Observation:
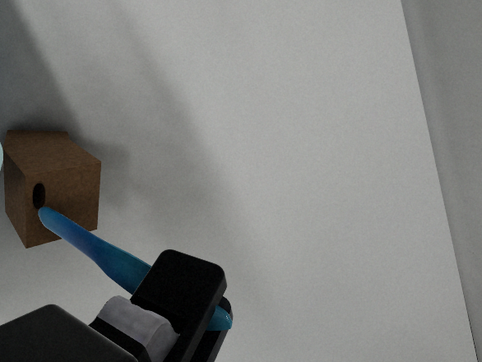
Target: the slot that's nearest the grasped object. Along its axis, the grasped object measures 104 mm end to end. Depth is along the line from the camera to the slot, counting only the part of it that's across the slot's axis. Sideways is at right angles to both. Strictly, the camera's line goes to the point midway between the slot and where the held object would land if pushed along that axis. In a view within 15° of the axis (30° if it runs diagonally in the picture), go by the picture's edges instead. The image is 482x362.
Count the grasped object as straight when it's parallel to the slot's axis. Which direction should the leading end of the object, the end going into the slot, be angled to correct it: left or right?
right
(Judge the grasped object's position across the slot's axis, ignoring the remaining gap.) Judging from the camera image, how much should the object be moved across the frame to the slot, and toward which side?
5.1 mm toward the right
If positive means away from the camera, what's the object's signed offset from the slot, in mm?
+3.7 mm
